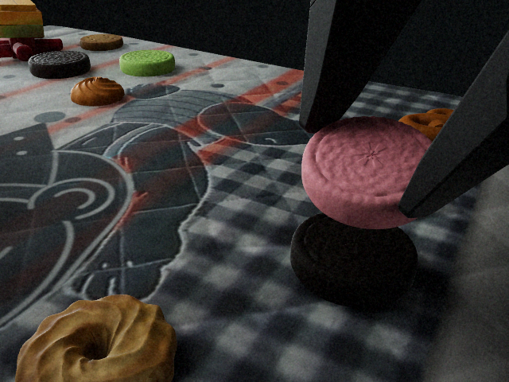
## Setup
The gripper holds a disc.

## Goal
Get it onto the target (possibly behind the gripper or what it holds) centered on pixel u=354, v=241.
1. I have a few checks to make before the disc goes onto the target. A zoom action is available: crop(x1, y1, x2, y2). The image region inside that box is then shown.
crop(279, 80, 509, 310)
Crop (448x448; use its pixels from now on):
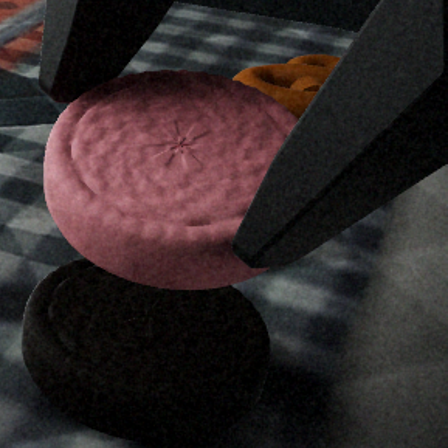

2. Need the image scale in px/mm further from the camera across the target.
3.4

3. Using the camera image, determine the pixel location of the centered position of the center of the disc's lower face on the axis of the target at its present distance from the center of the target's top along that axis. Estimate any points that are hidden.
(168, 184)

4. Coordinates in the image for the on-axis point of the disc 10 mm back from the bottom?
(180, 145)

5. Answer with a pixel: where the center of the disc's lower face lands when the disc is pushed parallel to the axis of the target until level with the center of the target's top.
(151, 324)

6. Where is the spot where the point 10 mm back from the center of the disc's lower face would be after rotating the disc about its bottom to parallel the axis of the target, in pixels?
(183, 135)

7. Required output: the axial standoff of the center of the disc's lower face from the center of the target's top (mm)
25.3 mm

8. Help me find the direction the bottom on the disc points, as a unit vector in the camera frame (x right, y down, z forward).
[0.07, 0.70, 0.71]

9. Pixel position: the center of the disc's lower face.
(173, 194)

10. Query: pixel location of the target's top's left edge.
(29, 291)

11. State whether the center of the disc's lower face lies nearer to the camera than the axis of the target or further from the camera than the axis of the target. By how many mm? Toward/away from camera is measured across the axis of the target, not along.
nearer, 2.9 mm

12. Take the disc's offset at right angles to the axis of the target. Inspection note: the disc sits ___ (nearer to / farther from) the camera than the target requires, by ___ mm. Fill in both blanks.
Nearer to, 2.9 mm

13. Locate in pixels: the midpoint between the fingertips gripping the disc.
(165, 180)

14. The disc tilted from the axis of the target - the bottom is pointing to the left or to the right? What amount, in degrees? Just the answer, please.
right, 1.2°

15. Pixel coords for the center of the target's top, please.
(146, 313)

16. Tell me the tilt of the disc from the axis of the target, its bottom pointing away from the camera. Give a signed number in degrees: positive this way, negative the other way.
15.5

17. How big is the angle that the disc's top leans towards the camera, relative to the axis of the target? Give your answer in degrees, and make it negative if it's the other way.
15.5
